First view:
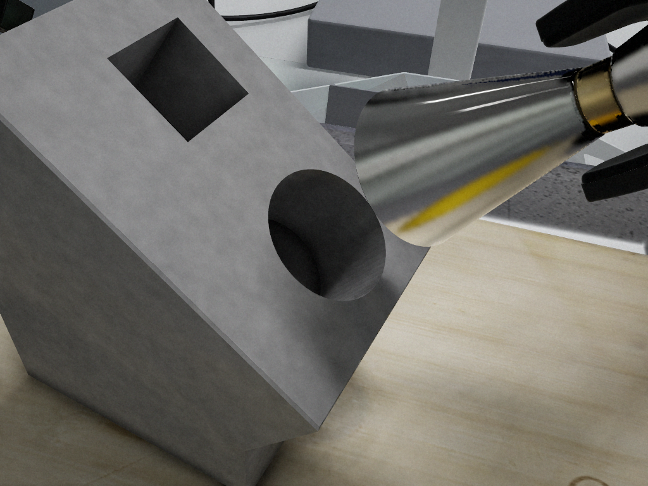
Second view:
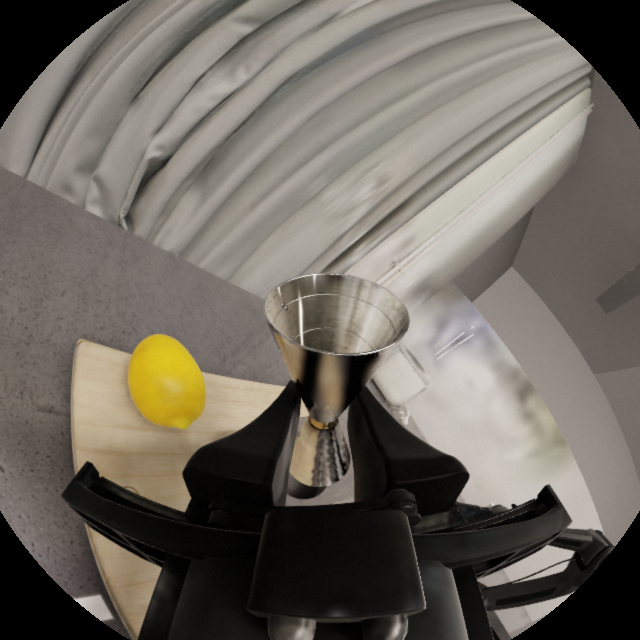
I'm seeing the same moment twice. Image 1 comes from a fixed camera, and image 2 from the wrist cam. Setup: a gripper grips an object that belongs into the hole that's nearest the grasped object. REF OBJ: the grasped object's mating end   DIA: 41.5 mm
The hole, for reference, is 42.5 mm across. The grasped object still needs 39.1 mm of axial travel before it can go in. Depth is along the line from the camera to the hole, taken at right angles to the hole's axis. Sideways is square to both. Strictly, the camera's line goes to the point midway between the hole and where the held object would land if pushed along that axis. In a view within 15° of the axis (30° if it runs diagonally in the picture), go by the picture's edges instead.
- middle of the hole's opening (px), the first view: [330, 232]
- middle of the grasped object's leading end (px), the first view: [415, 166]
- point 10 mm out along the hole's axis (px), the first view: [349, 219]
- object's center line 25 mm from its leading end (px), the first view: [496, 136]
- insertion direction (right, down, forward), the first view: [-0.56, 0.37, 0.74]
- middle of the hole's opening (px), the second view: [302, 473]
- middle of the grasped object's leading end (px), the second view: [318, 457]
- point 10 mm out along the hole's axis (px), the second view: [305, 469]
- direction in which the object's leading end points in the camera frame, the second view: [-0.06, 0.81, 0.58]
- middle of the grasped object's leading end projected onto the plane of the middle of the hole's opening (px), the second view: [304, 474]
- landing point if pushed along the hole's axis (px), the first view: [328, 226]
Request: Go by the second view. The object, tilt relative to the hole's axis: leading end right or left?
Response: right
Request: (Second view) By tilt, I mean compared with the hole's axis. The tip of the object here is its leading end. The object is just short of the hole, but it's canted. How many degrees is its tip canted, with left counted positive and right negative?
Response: -11°
